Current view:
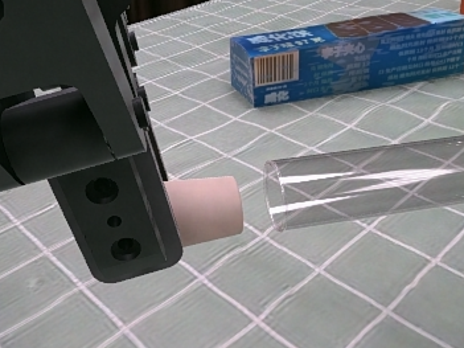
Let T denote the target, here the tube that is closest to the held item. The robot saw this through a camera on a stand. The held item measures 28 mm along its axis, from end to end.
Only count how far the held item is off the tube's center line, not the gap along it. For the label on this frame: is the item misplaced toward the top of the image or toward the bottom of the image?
Bottom
